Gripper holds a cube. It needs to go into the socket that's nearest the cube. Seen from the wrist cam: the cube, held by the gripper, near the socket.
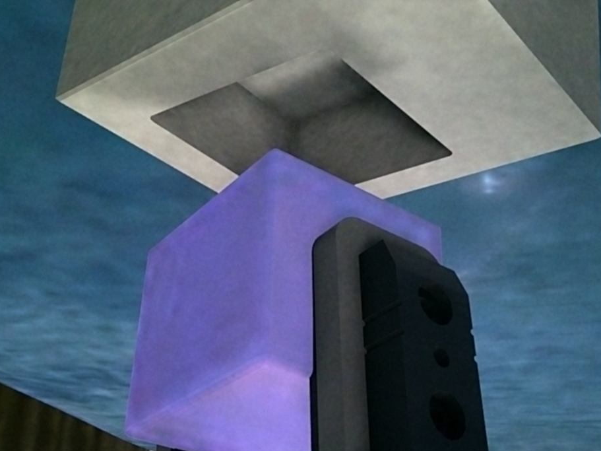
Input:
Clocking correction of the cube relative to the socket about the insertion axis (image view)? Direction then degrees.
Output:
CW 14 deg

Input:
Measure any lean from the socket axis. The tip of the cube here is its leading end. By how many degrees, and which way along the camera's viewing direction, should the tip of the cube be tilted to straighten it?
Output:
10° toward the camera

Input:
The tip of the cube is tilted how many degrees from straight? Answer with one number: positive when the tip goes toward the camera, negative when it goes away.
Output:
-10°

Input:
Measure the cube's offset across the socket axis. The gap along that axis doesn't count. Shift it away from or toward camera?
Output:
Away

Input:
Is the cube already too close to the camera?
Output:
Yes

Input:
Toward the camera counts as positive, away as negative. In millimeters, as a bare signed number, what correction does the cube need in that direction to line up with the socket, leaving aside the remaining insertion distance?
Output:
-9.1

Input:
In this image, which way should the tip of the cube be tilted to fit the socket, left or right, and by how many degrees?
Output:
Right, 4 degrees
